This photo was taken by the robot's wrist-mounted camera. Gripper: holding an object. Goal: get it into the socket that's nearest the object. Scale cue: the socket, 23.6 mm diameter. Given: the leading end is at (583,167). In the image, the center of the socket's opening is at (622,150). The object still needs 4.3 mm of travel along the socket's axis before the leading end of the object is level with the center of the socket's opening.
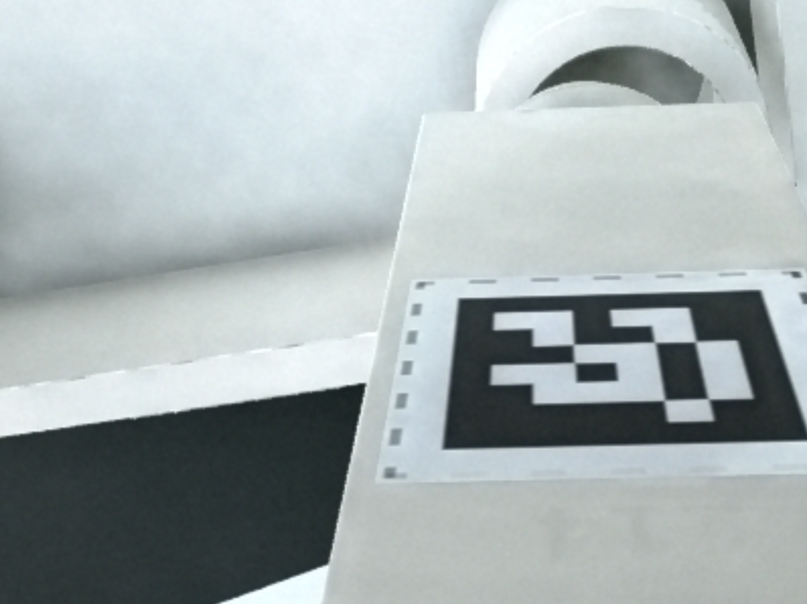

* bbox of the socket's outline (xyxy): [513, 47, 731, 248]
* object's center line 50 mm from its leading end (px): (604,382)
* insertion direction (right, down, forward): [0.01, -0.39, 0.92]
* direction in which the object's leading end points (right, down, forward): [0.03, -0.32, 0.95]
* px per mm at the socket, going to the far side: 8.3
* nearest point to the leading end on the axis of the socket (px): (625,166)
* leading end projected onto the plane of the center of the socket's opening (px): (581,151)
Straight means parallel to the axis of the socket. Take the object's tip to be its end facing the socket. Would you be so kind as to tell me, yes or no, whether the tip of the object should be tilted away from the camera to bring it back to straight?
No
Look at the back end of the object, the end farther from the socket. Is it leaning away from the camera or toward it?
Toward it
